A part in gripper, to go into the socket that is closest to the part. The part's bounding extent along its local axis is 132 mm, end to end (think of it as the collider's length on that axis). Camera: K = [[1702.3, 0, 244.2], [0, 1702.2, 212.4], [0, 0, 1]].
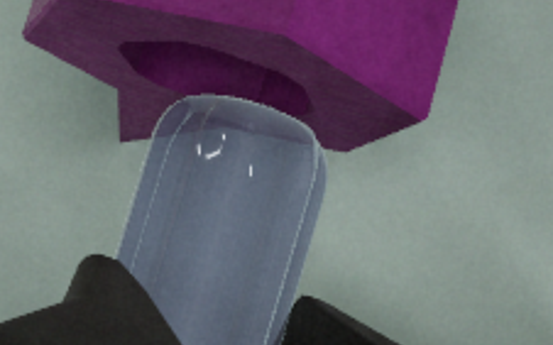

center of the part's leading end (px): (255, 109)
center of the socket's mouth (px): (216, 79)
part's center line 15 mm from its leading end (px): (213, 247)
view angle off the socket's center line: 75°
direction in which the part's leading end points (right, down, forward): [0.28, -0.94, 0.18]
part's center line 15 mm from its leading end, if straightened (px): (215, 248)
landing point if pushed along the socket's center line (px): (258, 99)

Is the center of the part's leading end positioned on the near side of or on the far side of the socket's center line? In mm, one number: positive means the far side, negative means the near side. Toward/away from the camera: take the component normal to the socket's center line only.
2.9

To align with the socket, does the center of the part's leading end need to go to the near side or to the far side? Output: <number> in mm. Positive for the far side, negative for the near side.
-2.9
